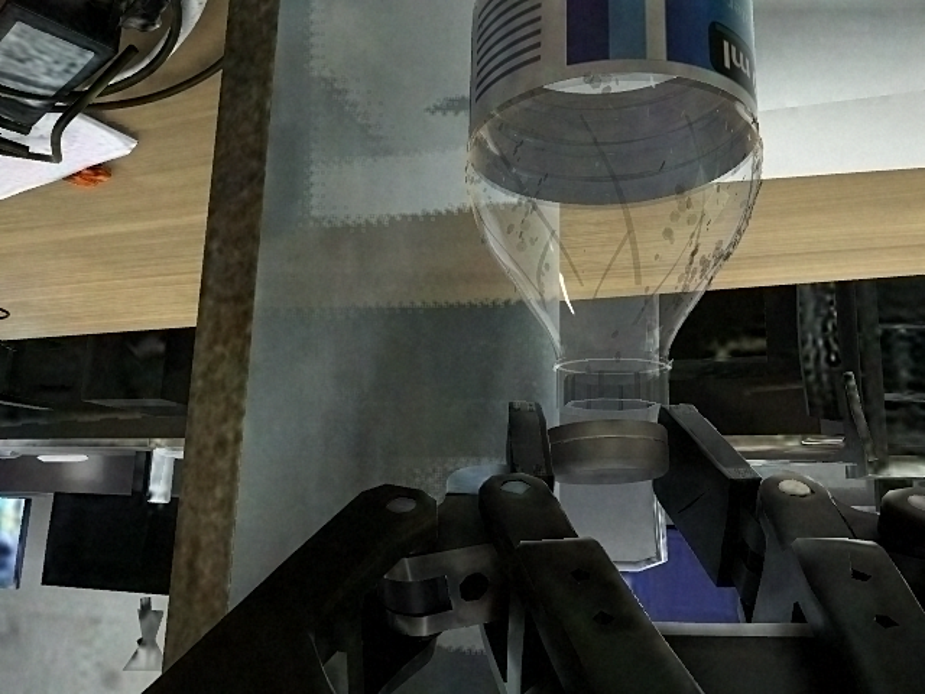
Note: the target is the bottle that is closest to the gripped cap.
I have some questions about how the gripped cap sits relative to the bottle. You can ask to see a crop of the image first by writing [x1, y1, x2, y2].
[460, 320, 670, 530]
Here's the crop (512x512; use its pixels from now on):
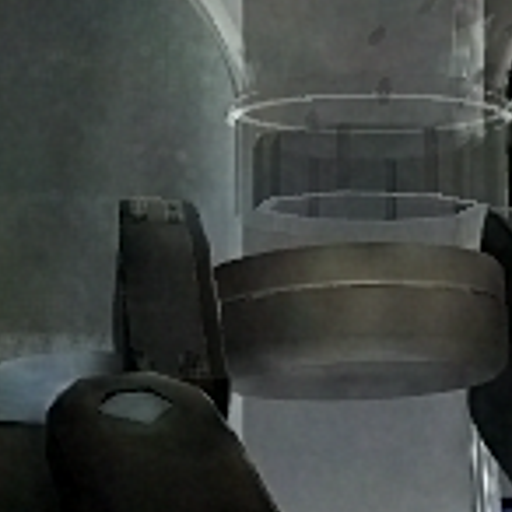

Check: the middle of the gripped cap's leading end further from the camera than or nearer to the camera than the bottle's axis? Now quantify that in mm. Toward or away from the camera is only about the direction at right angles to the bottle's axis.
Hard to tell from this view: probably between 10.0 mm nearer and 0.0 mm. A closer look or another angle would help.

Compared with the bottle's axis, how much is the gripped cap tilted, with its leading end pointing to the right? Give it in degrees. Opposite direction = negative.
-3

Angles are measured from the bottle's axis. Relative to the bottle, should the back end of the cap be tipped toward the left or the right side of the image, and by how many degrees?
Toward the left side, 3 degrees

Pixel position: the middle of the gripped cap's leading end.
(348, 273)

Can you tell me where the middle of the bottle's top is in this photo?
(369, 208)

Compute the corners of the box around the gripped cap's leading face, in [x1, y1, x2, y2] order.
[198, 241, 502, 301]

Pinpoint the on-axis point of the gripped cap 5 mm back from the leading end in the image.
(352, 330)

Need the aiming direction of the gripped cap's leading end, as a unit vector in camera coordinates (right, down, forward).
[-0.01, -0.95, 0.31]

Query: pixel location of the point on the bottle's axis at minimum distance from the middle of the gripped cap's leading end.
(370, 276)

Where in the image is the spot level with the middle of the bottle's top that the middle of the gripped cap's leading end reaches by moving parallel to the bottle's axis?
(347, 204)
